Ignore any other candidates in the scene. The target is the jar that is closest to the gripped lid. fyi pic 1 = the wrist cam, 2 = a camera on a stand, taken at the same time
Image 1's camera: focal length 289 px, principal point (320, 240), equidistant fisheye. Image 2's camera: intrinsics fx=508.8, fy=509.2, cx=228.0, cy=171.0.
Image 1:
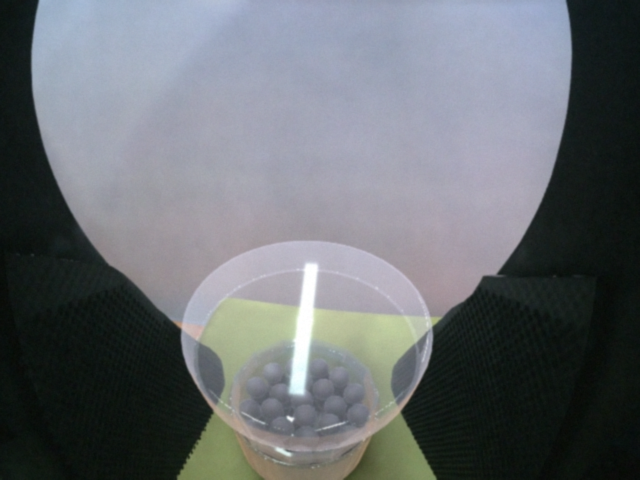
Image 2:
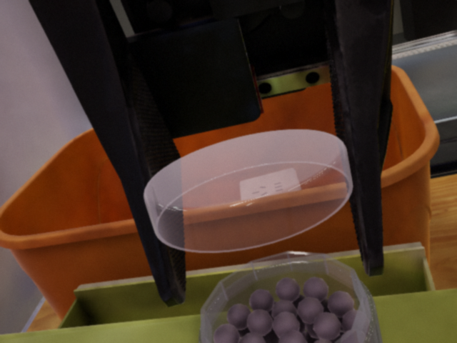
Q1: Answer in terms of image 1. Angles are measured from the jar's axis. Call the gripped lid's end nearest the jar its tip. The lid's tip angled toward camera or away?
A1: away

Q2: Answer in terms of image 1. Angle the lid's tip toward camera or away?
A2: toward

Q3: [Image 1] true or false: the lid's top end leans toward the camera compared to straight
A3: true

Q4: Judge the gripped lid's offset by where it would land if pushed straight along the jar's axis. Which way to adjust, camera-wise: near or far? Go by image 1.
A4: Far.
